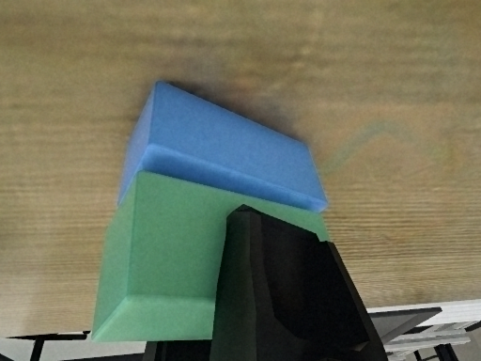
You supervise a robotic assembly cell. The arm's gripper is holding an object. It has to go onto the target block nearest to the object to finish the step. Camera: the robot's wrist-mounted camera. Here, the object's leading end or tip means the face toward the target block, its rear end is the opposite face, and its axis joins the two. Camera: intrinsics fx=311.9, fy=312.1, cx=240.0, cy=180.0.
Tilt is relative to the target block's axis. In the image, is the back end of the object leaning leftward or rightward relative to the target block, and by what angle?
Rightward, 2°
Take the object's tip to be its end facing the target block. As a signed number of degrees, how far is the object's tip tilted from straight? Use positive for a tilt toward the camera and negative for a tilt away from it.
+3°
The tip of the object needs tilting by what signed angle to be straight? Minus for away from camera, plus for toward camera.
-3°
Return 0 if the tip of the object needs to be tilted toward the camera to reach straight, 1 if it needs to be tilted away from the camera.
1
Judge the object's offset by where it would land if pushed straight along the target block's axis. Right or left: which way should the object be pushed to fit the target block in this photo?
It should be pushed to the right.
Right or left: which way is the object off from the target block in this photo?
It's off to the left.
